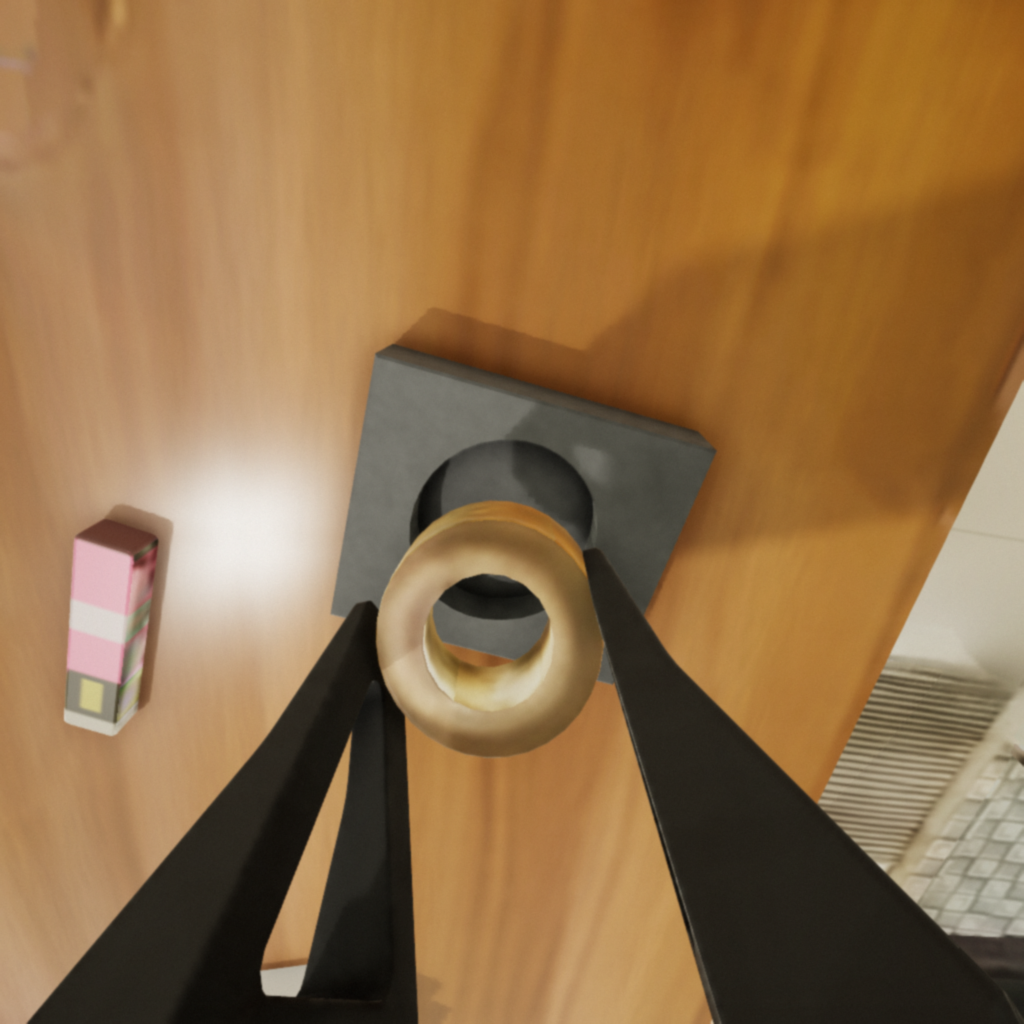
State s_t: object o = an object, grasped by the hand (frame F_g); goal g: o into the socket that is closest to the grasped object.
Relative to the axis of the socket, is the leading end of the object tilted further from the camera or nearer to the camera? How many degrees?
Further, 11.4 degrees

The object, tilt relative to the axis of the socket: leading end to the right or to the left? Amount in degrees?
Right, 3.8 degrees

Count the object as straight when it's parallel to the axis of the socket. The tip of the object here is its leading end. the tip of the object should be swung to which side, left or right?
left
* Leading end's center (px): (489, 608)
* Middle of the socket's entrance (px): (501, 536)
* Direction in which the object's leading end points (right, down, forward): [0.08, -0.20, 0.98]
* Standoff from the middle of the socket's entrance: 29 mm
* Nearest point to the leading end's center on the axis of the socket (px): (493, 598)
